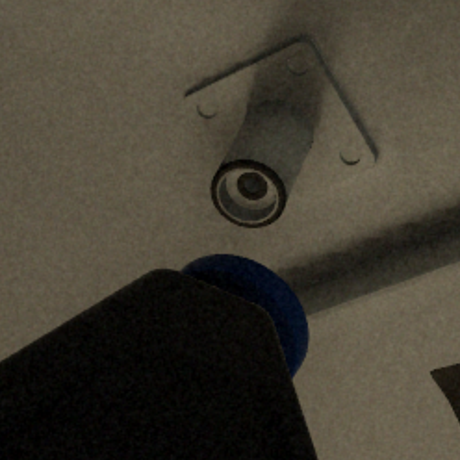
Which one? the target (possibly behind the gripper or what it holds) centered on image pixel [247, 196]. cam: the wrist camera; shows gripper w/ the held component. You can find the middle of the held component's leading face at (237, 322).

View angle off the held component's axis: 36°
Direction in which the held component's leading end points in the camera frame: [0.43, -0.45, 0.78]
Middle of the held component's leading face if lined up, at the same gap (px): (193, 309)
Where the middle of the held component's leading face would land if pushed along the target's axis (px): (286, 207)

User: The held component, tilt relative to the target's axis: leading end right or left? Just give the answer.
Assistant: Right

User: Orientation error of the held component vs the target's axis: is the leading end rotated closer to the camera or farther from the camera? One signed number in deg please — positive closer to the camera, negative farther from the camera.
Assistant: -3

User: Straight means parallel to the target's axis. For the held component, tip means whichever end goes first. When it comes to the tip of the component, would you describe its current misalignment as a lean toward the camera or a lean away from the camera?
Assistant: Away
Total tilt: 10°
